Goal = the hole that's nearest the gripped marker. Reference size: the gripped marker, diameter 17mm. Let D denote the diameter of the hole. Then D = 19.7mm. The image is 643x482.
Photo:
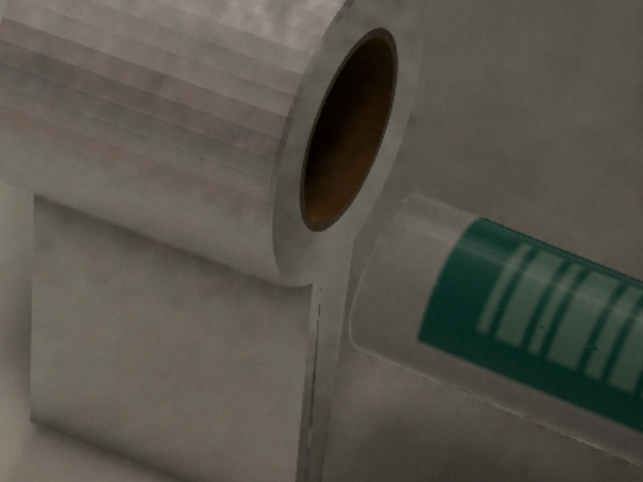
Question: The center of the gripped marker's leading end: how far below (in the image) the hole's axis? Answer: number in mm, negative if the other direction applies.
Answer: 12.0

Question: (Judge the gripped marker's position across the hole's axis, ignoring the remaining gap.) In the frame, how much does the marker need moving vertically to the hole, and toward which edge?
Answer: 12.0 mm, toward the top edge

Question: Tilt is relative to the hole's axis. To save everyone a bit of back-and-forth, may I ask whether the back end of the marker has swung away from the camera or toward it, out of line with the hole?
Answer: Away

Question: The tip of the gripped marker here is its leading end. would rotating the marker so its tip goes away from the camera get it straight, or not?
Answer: yes
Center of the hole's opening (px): (349, 130)
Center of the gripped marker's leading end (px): (384, 269)
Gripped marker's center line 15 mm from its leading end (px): (520, 324)
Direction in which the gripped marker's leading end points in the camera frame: [-0.86, -0.35, 0.36]
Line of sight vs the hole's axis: 71°
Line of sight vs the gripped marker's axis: 75°
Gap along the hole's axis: 8.0 mm
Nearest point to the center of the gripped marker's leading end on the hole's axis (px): (420, 155)
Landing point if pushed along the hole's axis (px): (313, 243)
